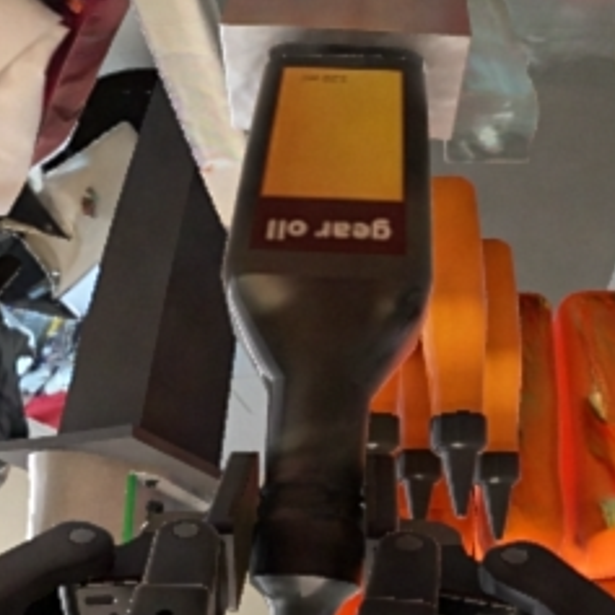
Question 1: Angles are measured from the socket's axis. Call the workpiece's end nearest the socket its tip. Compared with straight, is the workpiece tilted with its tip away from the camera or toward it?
It's tilted with its tip away from the camera.
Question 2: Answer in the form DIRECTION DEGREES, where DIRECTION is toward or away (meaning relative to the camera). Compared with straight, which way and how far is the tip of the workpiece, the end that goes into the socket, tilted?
away 2
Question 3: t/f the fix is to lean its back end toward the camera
false
